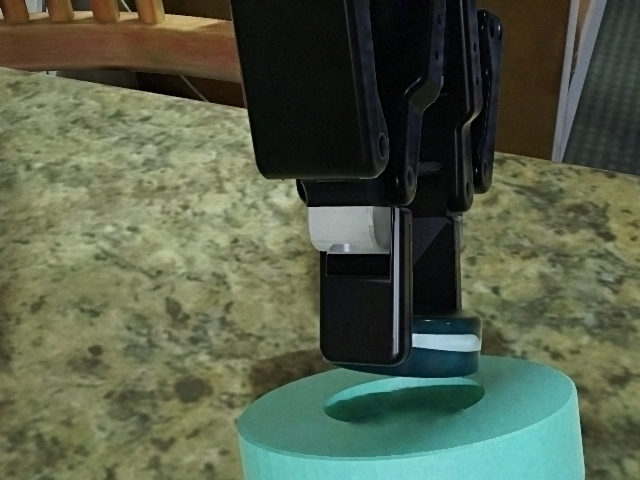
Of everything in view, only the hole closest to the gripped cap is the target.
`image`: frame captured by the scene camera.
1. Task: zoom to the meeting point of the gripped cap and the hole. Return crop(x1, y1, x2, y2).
crop(290, 200, 570, 480)
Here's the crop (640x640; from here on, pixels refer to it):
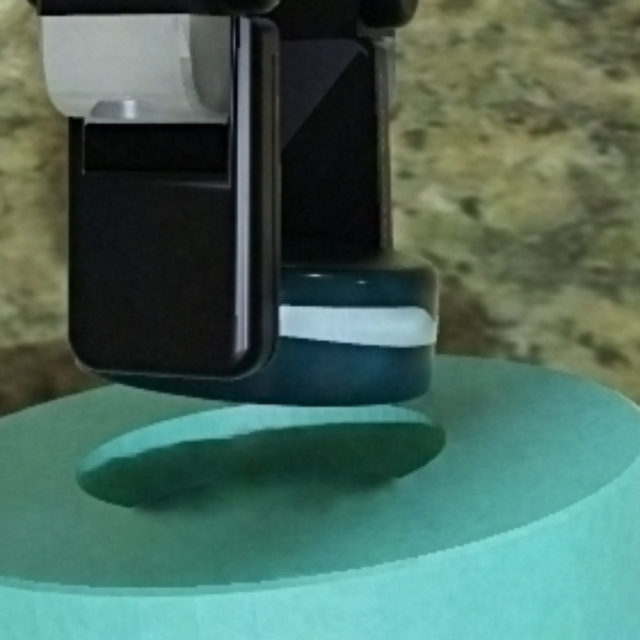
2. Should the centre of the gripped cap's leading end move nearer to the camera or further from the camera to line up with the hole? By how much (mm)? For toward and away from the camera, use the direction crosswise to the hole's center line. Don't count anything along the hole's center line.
2.9 mm nearer
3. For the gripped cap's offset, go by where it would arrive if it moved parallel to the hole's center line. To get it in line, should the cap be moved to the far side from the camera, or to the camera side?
To the camera side, 2.9 mm.
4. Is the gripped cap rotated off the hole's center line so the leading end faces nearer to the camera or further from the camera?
Nearer
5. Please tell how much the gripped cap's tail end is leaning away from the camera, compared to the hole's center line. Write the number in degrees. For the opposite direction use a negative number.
+5
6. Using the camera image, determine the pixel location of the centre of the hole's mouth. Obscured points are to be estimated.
[259, 452]
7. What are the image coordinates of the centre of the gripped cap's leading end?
[252, 374]
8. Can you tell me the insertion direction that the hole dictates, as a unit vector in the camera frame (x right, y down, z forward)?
[0.13, 0.99, 0.11]
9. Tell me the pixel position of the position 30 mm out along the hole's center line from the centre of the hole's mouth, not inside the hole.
[227, 191]
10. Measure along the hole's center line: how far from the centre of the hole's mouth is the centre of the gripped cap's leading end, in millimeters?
8.3 mm
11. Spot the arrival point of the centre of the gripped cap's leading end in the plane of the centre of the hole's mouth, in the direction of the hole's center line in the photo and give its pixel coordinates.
[260, 445]
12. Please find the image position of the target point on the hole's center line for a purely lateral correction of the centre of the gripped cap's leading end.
[250, 381]
